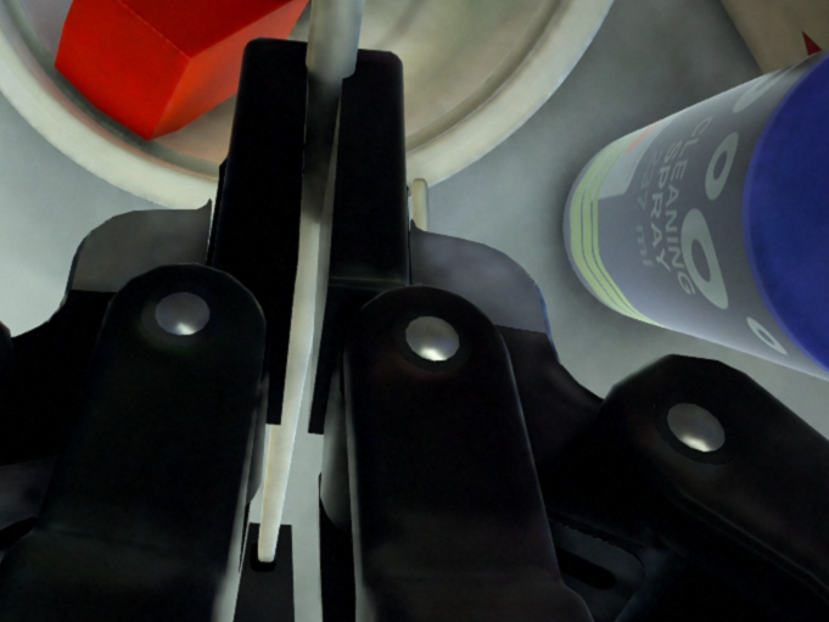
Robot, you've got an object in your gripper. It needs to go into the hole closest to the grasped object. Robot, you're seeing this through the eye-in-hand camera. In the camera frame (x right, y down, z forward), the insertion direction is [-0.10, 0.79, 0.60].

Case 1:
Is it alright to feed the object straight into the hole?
No. Tilt the object's back end 14° to the far side, pivoting on its leading end. Then push it straight in.
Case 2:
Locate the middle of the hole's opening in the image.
[263, 557]
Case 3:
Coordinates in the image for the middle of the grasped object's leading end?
[266, 549]
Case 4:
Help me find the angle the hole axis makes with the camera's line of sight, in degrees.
37°
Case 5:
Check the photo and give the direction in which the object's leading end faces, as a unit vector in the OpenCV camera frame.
[-0.06, 0.63, 0.78]
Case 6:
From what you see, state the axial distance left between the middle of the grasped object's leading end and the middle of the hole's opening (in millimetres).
3.3 mm
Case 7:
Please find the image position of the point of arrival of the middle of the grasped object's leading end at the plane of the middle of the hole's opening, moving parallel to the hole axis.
[264, 559]
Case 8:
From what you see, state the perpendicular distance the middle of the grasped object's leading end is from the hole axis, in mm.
0.5 mm
